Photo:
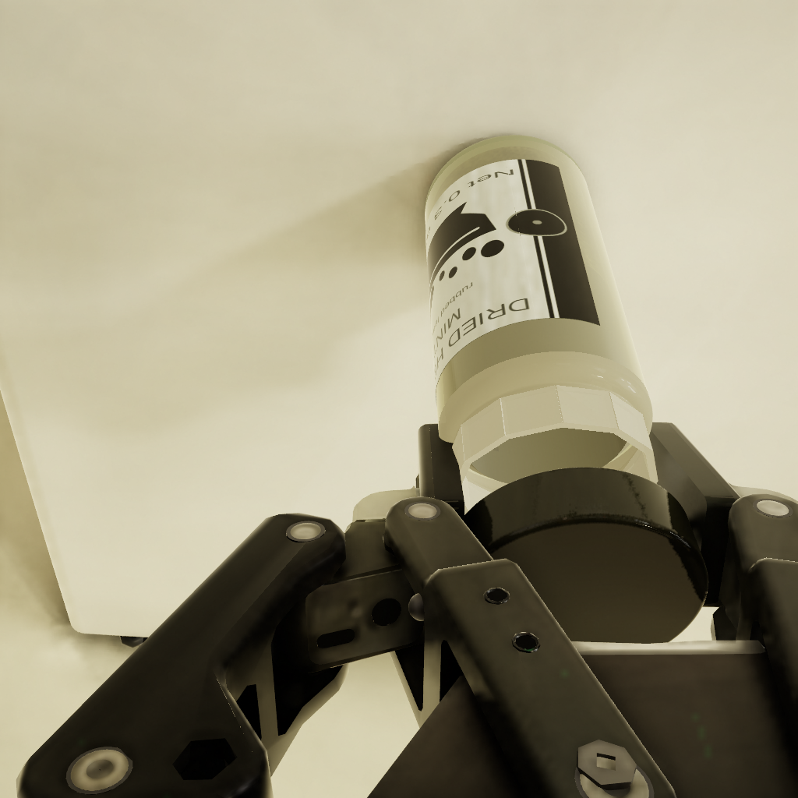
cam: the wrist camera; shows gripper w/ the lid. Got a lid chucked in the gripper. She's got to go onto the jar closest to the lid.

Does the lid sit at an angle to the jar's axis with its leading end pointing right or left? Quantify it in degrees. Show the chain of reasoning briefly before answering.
Leading end at (567, 551)
10 mm back along its center line: (576, 596)
If it were straight, that would be at (576, 601)
The difference has a component of 1.4 px right
At about 5.75 px/mm, that's 1.4 / 5.75 = 0.2 mm
Its tail end leans asin(0.2 / 10) = 1° that way, so its leading end points left
=> Left, 1°
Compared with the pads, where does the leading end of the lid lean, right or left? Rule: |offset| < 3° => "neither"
neither
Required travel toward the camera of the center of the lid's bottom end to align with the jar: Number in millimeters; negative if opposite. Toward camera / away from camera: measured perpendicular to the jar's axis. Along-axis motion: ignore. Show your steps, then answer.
Leading end at (567, 551), jar at (553, 486)
Gap along the axis ≈ 10.7 mm
Pushed straight on, it lands at (558, 503)
Its miss has a component of 16.8 px away from the camera
Scale that way ≈ 2.84 px/mm
Offset = 16.8 / 2.84 = 5.9 mm
=> 5.9
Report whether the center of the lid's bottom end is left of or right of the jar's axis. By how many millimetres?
Right, 0.4 mm
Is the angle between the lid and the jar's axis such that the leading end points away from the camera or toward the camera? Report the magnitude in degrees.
Away, 10°
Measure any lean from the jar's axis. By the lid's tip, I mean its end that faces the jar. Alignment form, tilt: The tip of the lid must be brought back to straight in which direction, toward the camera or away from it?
The tip must be brought back 10° toward the camera.
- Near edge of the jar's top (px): (542, 425)
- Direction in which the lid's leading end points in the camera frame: [0.00, -0.64, 0.77]
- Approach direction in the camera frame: [-0.02, -0.76, 0.65]
